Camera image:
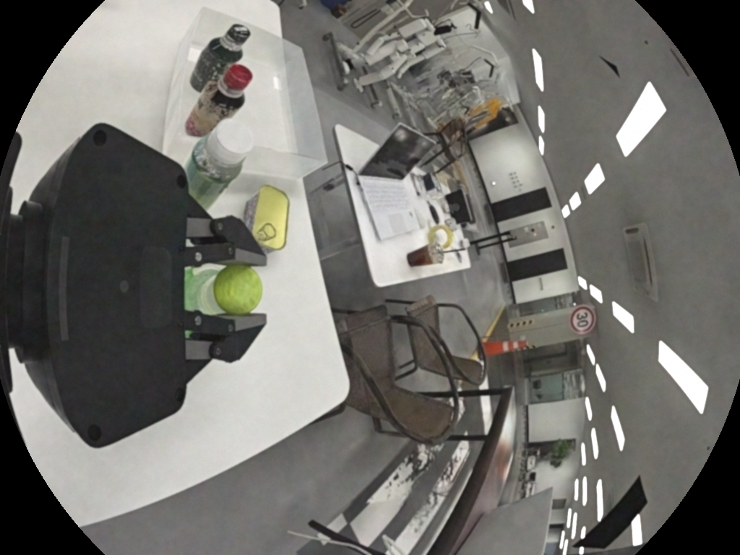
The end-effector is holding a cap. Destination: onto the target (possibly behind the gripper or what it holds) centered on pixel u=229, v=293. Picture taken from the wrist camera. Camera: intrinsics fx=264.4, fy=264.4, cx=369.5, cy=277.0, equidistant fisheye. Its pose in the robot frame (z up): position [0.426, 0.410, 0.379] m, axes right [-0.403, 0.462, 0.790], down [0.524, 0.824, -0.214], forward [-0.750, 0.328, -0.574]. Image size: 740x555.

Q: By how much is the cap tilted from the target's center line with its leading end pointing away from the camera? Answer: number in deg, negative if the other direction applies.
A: +20

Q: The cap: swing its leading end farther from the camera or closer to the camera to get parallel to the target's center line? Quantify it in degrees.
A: 20° closer

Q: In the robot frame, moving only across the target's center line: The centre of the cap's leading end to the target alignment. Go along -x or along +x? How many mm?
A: 0 mm

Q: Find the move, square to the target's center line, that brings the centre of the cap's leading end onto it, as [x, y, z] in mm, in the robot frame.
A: [-0.1, 0.4, 0.0]

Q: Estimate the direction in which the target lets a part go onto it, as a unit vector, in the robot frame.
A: [0.00, 0.00, -1.00]
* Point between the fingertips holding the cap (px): (248, 289)
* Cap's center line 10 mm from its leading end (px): (238, 289)
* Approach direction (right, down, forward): [-0.79, 0.21, 0.57]
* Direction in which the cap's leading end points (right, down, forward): [-0.59, 0.06, 0.81]
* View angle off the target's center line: 25°
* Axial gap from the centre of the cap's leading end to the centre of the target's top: 12 mm
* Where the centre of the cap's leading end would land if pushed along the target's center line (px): (229, 292)
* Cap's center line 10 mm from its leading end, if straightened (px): (243, 286)
